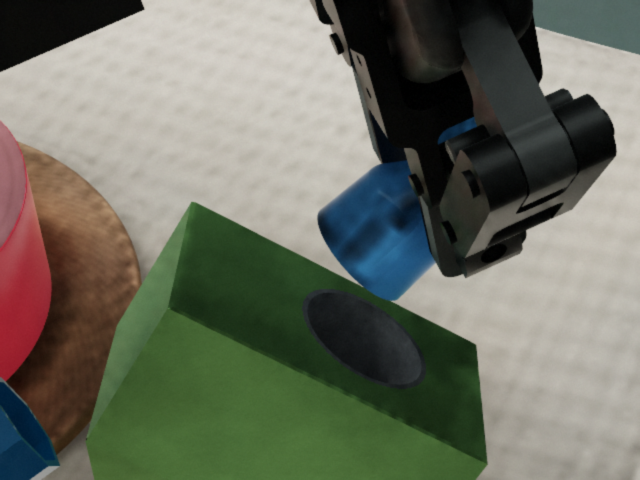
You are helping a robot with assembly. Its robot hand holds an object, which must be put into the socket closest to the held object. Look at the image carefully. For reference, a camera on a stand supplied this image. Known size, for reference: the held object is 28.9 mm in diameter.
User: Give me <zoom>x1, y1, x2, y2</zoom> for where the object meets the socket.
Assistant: <zoom>260, 170, 570, 480</zoom>
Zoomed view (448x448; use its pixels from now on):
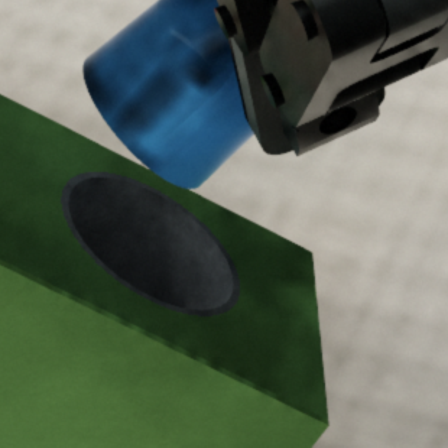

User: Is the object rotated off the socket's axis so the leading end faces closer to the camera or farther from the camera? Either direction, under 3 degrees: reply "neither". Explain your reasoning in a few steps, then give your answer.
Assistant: Leading end at (142, 122)
10 mm back along its center line: (185, 85)
If it were straight, that would be at (172, 77)
The difference has a component of 2.6 px farther from the camera
At about 2.49 px/mm, that's 2.6 / 2.49 = 1.0 mm
Its rear end leans asin(1.0 / 10) = 6° that way, so its leading end points closer to the camera
Final answer: Closer

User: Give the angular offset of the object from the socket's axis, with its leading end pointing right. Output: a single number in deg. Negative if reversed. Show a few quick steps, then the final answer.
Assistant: Leading end at (142, 122)
10 mm back along its center line: (185, 85)
If it were straight, that would be at (172, 77)
The difference has a component of 14.2 px right
At about 5.98 px/mm, that's 14.2 / 5.98 = 2.4 mm
Its rear end leans asin(2.4 / 10) = 14° that way, so its leading end points left
Final answer: -14

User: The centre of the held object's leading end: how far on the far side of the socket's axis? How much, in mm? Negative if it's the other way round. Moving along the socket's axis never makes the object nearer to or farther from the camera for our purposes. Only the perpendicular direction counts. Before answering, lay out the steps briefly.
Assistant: Leading end at (142, 122), socket at (151, 242)
Gap along the axis ≈ 13.1 mm
Pushed straight in, it lands at (104, 179)
Its miss has a component of 24.5 px farther from the camera
Scale that way ≈ 2.77 px/mm
Offset = 24.5 / 2.77 = 8.8 mm
Final answer: +8.8

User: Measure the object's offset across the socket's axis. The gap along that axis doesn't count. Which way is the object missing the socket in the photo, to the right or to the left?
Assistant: It's missing it to the left.

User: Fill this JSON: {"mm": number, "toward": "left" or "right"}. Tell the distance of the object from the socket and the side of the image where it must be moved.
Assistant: {"mm": 12.7, "toward": "right"}

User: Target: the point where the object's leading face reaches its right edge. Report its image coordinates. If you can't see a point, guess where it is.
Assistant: (200, 185)

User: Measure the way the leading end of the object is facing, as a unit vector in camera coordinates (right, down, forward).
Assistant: [-0.70, 0.62, 0.35]

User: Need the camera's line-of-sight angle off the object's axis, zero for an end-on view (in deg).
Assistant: 70 degrees
